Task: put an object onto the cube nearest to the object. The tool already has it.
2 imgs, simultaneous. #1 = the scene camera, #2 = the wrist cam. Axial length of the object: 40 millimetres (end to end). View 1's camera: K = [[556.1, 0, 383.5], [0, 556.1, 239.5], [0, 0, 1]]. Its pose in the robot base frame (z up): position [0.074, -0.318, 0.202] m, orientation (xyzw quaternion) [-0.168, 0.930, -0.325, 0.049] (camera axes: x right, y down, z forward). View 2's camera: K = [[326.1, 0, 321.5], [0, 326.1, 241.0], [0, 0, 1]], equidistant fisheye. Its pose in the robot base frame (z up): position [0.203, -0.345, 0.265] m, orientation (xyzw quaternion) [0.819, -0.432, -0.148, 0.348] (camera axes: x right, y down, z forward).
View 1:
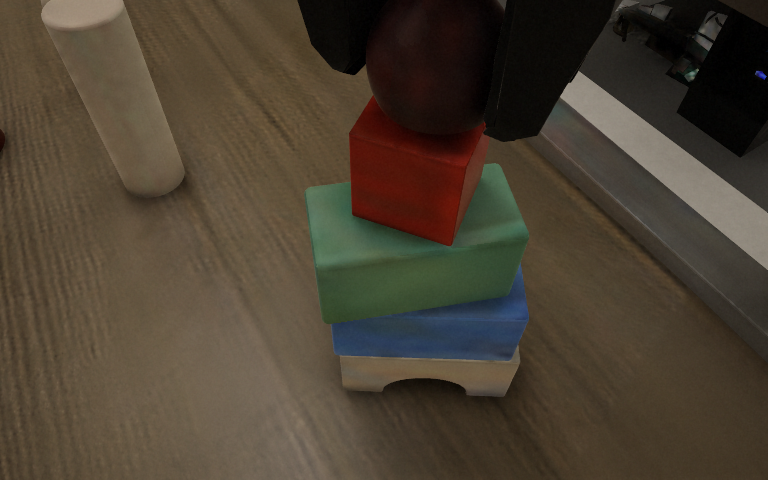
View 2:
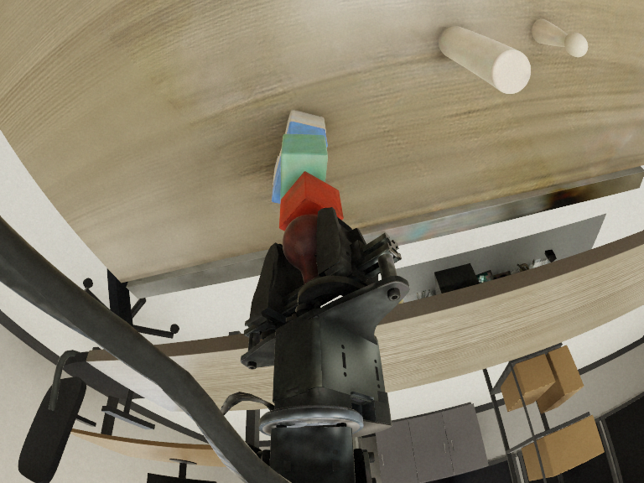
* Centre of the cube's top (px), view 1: (426, 113)
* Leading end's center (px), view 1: (435, 94)
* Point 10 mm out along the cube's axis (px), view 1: (429, 77)
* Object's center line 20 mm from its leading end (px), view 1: (445, 12)
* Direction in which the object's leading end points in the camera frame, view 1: [-0.03, 0.62, 0.79]
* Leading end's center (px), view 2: (310, 232)
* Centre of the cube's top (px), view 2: (310, 223)
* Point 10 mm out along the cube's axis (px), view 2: (311, 235)
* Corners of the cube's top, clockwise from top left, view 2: (304, 196), (344, 218), (316, 247), (277, 229)
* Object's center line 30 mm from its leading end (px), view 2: (311, 271)
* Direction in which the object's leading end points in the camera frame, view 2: [-0.05, -0.70, 0.71]
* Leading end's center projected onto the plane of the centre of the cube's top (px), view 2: (310, 226)
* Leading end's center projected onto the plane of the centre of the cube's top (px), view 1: (433, 113)
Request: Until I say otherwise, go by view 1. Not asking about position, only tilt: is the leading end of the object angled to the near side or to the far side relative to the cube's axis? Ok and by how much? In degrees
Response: 0°
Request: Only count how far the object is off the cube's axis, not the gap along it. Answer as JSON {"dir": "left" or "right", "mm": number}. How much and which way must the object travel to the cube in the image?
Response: {"dir": "left", "mm": 2}
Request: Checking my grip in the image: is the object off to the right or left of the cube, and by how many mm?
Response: Right, 2 mm
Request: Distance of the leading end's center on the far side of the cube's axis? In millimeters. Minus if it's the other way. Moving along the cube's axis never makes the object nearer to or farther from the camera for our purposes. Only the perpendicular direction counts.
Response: 0
